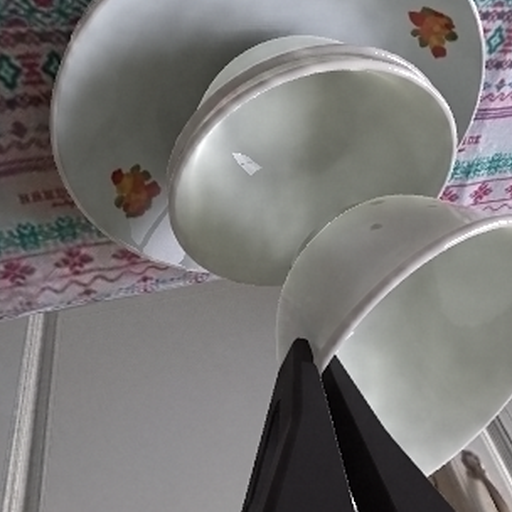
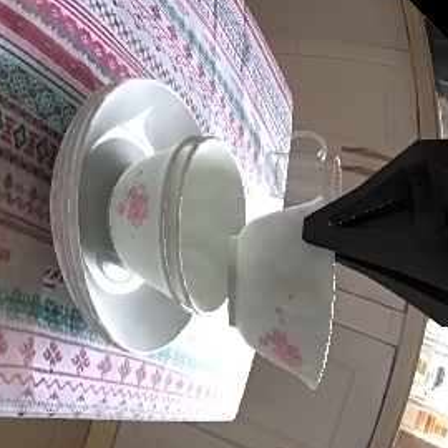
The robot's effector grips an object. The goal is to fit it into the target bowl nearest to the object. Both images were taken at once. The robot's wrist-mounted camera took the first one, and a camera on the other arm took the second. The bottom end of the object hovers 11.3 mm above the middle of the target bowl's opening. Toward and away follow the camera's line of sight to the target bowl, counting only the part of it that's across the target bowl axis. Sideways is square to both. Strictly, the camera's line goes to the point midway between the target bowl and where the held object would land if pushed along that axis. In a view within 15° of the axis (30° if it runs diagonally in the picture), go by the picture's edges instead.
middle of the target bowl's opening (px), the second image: [218, 228]
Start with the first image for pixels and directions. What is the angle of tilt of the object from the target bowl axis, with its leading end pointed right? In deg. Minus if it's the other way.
-15
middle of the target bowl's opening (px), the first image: [323, 191]
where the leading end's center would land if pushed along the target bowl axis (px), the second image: [214, 277]
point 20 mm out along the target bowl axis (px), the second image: [250, 233]
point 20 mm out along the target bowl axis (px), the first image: [341, 232]
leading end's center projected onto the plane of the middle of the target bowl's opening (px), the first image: [340, 238]
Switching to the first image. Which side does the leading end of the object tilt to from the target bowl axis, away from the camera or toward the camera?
away
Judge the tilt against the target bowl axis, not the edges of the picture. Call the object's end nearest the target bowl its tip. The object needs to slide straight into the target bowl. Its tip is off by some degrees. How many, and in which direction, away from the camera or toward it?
5 degrees, away from the camera.
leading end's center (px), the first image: [349, 261]
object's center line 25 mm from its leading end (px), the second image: [274, 286]
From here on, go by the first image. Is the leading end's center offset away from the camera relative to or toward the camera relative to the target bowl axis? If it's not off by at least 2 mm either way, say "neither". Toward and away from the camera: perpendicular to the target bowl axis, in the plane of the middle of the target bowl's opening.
away
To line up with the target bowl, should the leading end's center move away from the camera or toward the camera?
toward
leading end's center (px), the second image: [232, 281]
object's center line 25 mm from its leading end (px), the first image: [388, 306]
